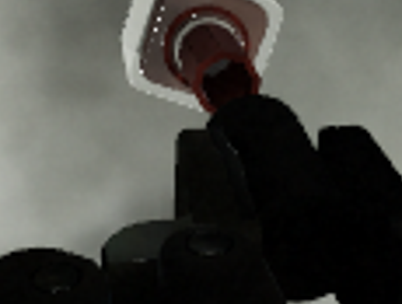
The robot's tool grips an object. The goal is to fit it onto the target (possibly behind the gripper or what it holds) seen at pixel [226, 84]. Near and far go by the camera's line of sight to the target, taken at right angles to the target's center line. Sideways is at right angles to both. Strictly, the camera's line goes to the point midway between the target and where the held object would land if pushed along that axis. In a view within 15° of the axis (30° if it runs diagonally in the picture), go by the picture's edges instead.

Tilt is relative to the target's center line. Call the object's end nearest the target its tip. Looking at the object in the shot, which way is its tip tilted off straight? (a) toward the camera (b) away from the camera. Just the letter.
a
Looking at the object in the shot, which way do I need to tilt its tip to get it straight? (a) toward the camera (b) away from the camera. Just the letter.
b
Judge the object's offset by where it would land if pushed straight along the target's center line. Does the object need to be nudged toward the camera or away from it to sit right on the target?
Toward it
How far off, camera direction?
5 mm too far from the camera.
